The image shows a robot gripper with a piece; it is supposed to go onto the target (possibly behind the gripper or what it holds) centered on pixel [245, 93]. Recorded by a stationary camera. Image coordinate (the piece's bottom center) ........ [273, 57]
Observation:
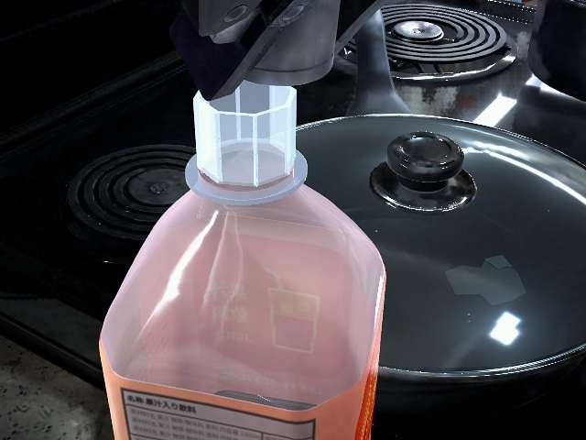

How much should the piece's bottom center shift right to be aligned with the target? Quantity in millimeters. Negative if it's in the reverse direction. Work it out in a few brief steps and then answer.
Bottom at [273, 57], target at [245, 93]
Gap along the axis ≈ 6.0 mm
Pushed straight on, it lands at [273, 78]
Its miss has a component of 27.7 px right
Scale that way ≈ 3.85 px/mm
Offset = 27.7 / 3.85 = 7.2 mm
=> -7.2
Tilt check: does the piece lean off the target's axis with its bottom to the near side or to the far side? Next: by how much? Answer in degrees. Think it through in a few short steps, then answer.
If it were straight, the piece would be seen about 68° from end-on
It's seen about 62° from end-on
Its rear end leans 68 - 62 = 6° to the near side, so its bottom points to the far side
=> Far side, 6 deg
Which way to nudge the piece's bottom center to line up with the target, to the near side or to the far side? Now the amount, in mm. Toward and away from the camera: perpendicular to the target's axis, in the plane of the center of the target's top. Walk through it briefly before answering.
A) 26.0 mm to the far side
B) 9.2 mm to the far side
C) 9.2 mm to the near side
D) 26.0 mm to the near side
Bottom at [273, 57], target at [245, 93]
Gap along the axis ≈ 6.0 mm
Pushed straight on, it lands at [273, 78]
Its miss has a component of 14.7 px to the far side
Scale that way ≈ 1.59 px/mm
Offset = 14.7 / 1.59 = 9.2 mm
=> C
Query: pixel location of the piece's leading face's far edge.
[272, 29]
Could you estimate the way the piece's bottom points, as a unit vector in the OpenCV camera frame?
[-0.12, 0.76, 0.64]
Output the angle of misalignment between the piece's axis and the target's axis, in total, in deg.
8 deg
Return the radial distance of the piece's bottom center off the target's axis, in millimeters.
11.7 mm
